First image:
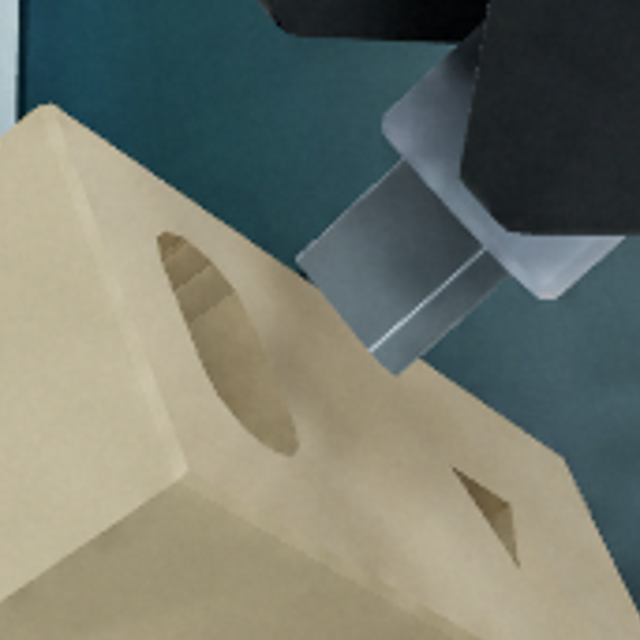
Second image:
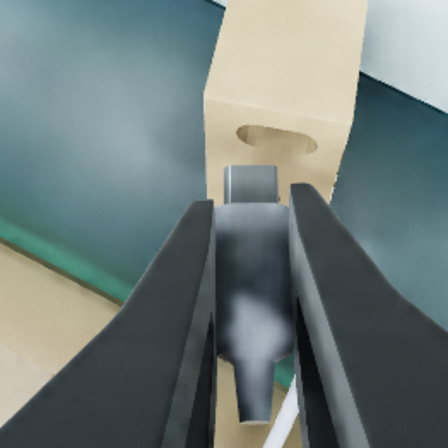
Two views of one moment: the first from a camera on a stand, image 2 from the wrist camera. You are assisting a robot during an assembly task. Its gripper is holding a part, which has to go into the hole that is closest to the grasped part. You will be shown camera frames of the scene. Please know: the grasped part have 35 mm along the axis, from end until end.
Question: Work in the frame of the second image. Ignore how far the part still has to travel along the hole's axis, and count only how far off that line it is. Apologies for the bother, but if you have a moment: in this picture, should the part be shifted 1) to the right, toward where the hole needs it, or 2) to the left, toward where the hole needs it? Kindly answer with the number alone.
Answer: 1
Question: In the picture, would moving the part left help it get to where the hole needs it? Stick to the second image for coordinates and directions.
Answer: No
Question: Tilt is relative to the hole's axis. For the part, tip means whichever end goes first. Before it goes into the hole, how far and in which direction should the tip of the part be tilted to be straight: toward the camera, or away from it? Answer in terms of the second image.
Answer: 2° away from the camera
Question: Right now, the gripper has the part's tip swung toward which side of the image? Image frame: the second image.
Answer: Left
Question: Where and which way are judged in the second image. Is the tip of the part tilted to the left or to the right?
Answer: The tip is tilted to the left.
